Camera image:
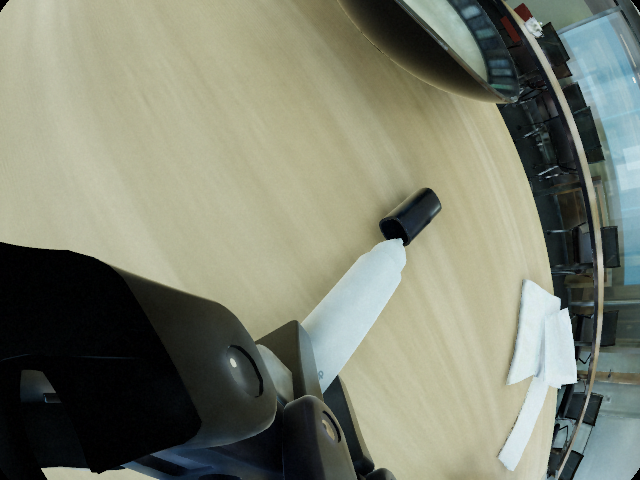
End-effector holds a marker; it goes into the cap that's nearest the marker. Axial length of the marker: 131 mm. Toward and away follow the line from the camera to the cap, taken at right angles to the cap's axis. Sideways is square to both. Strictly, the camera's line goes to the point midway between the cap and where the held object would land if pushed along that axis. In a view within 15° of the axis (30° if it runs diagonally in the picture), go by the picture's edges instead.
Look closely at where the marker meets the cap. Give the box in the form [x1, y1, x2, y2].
[340, 180, 470, 310]
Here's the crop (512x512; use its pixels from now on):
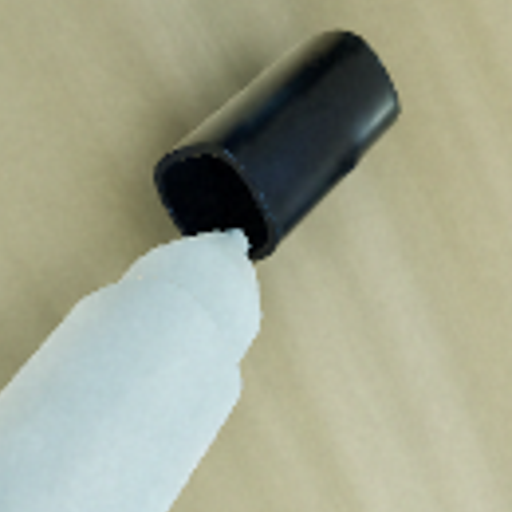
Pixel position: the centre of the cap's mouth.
[213, 207]
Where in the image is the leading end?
[237, 237]
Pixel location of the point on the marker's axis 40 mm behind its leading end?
[90, 440]
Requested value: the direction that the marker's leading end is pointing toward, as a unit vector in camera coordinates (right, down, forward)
[0.57, -0.49, 0.66]
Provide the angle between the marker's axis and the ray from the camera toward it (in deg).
37°
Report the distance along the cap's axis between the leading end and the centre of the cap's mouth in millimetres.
3.5 mm
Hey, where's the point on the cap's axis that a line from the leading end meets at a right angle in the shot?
[197, 222]
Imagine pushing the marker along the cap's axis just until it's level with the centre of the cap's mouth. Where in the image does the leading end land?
[253, 222]
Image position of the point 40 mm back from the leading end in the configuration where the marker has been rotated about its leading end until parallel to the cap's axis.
[17, 442]
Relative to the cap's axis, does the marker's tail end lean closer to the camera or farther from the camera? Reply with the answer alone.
Closer
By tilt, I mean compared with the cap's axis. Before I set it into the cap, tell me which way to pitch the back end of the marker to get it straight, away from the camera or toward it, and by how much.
Away from the camera by 14°
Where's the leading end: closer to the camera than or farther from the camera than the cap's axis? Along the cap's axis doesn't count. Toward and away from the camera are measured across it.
Closer
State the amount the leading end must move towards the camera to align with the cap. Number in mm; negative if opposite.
-3.9
